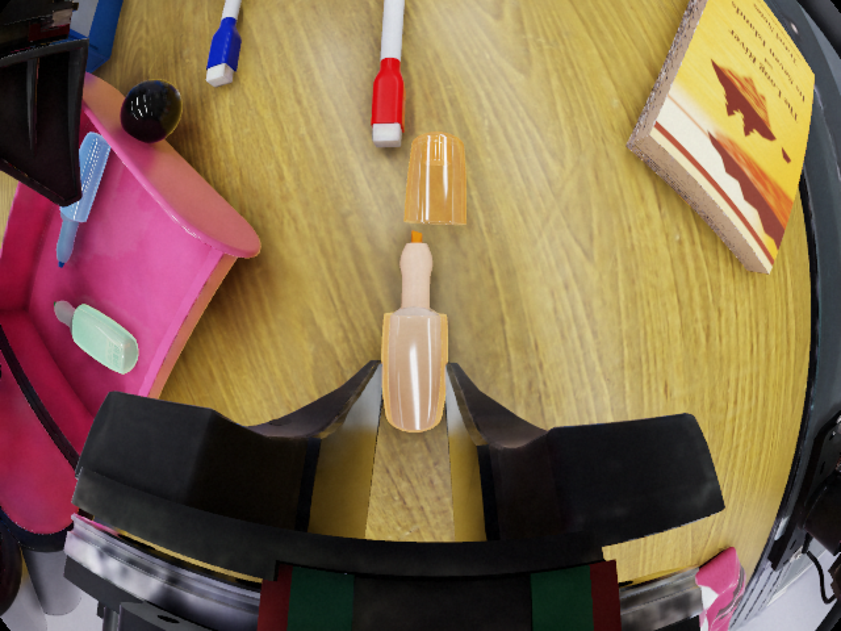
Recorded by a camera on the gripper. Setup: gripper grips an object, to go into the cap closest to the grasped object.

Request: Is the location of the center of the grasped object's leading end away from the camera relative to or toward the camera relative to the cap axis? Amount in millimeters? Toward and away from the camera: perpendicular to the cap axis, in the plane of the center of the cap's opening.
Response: Can't tell exactly from this view: probably between 18 mm toward and 10 mm away. A closer look or another angle would help.

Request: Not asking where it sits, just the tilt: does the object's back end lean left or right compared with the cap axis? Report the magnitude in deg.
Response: right, 1 deg

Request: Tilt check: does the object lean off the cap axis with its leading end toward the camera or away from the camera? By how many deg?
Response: away, 5 deg

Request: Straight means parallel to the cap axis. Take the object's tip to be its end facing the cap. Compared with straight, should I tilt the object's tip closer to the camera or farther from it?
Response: Closer to the camera.
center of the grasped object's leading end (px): [416, 230]
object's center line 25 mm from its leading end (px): [415, 292]
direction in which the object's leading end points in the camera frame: [0.02, -1.00, -0.09]
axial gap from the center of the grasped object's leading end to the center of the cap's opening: 3 mm
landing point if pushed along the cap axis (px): [417, 222]
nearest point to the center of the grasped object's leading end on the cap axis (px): [434, 231]
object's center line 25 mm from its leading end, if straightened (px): [414, 292]
